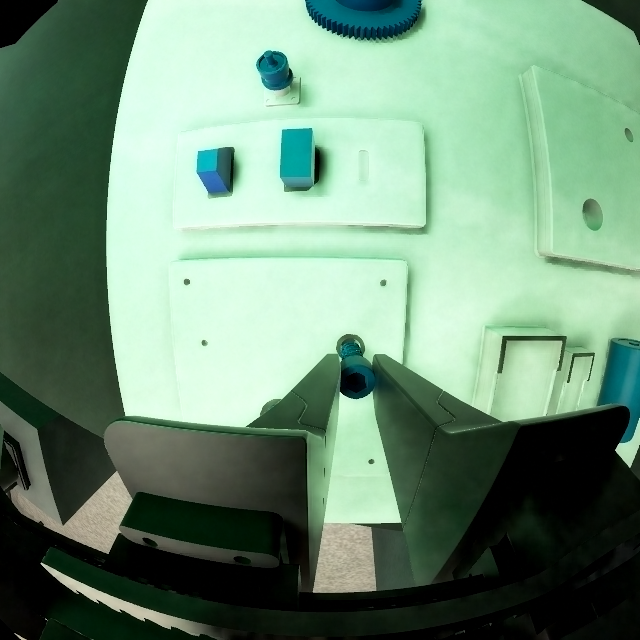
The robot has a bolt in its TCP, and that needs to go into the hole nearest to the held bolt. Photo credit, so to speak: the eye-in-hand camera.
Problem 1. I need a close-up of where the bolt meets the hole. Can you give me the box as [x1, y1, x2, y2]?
[310, 300, 410, 400]
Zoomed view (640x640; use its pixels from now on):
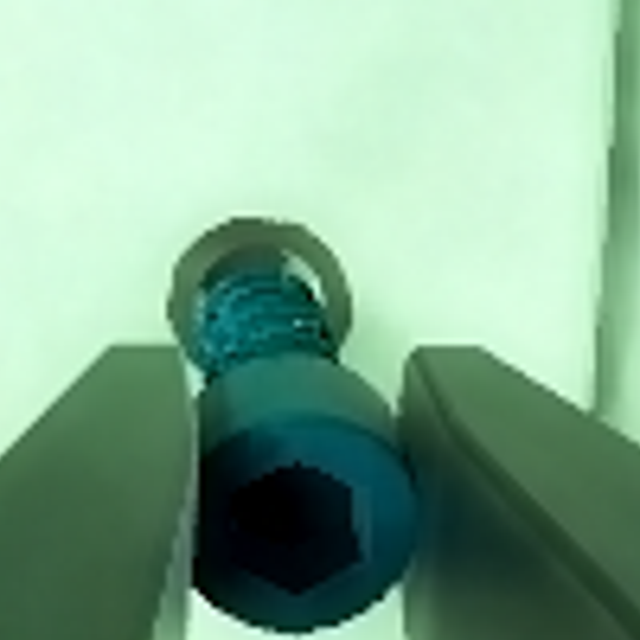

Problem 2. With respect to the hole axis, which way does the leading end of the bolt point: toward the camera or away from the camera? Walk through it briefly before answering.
If it were straight, the bolt would be seen about 16° from end-on
It's seen about 23° from end-on
Its back end leans 23 - 16 = 7° away from the camera, so its leading end points toward the camera
Answer: Toward

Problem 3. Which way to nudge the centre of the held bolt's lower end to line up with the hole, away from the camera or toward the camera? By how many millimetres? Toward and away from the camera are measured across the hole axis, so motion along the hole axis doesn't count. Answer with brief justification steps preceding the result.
Leading end at [260, 325], hole at [259, 305]
Gap along the axis ≈ 12.2 mm
Pushed straight in, it lands at [254, 276]
Its miss has a component of 30.0 px toward the camera
Scale that way ≈ 13.91 px/mm
Offset = 30.0 / 13.91 = 2.2 mm
Answer: Away, 2.2 mm

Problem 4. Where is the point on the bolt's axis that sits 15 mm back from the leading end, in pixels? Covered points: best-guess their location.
[276, 425]

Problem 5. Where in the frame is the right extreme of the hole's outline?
[322, 298]

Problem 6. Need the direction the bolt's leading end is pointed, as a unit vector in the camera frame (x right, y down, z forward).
[0.03, -0.29, 0.96]

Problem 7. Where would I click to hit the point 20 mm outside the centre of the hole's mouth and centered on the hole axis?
[269, 395]

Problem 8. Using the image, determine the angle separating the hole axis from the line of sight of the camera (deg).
16 degrees

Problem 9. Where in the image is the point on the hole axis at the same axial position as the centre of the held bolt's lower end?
[264, 357]
